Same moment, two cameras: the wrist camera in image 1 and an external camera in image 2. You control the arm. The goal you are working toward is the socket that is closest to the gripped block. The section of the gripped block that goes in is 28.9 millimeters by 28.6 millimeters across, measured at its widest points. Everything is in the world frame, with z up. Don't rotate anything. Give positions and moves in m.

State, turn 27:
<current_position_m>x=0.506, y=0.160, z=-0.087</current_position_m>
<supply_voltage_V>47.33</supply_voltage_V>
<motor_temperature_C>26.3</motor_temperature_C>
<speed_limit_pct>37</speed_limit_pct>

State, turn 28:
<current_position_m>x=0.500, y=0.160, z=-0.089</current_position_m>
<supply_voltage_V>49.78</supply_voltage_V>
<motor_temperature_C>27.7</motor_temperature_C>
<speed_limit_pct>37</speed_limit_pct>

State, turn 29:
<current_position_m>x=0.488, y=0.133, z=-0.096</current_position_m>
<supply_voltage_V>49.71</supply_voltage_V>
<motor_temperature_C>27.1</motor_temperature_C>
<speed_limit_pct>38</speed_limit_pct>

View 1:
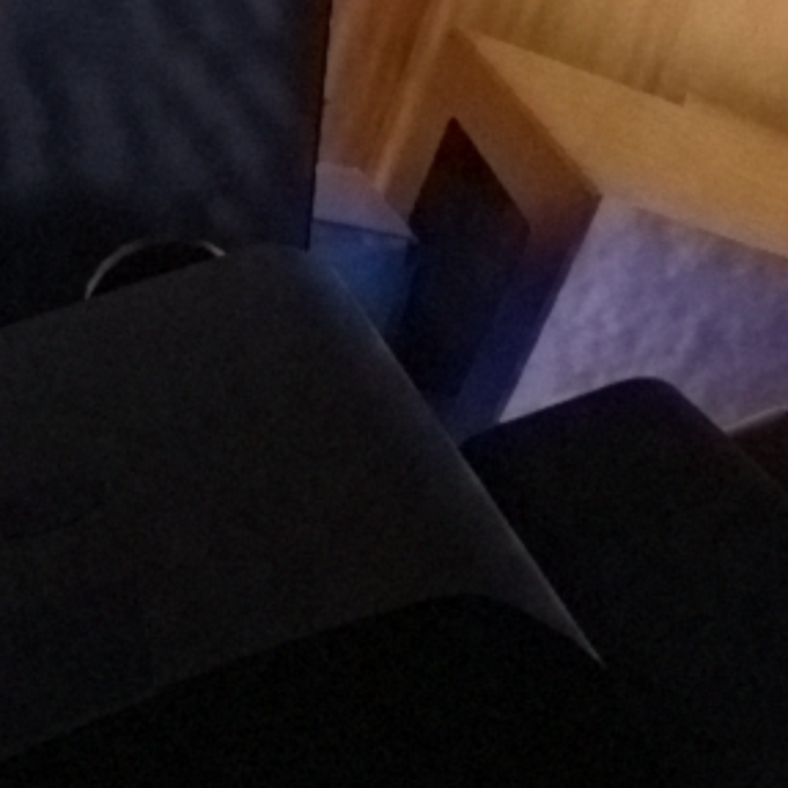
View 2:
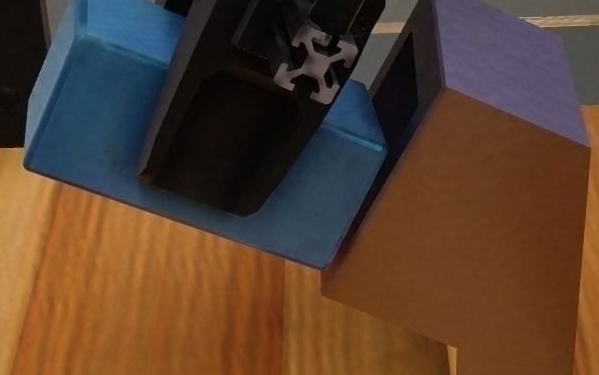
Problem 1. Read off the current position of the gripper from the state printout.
x=0.488, y=0.133, z=-0.096
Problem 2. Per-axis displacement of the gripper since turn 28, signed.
x=-0.012, y=-0.027, z=-0.007
